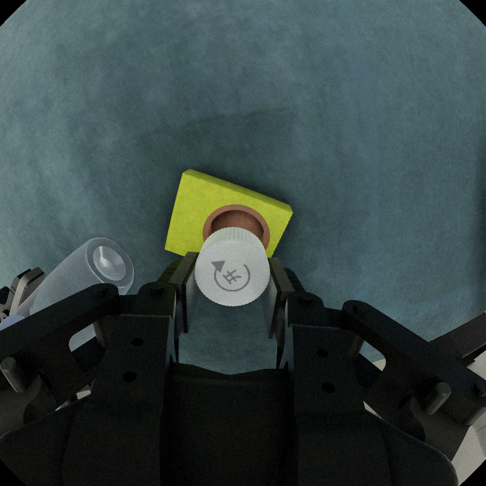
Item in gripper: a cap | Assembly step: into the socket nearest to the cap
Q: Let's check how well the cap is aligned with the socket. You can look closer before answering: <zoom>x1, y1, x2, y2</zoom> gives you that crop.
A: <zoom>140, 200, 280, 340</zoom>
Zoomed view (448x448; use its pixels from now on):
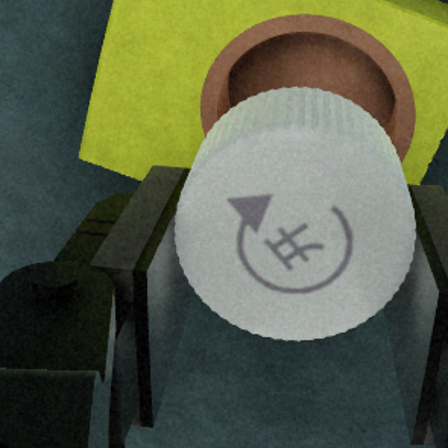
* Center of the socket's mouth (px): (306, 117)
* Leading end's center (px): (297, 188)
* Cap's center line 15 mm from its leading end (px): (295, 232)
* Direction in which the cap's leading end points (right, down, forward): [-0.02, -0.32, 0.95]
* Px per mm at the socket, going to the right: 5.6
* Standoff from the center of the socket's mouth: 24.1 mm
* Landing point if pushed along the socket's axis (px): (309, 118)
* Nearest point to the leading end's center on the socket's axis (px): (294, 188)
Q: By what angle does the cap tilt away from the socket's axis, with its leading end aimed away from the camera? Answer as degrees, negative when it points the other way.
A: 10
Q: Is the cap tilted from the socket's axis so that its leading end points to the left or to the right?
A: Left
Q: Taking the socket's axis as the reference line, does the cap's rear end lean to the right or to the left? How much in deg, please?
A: Right, 3°
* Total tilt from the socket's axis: 10°
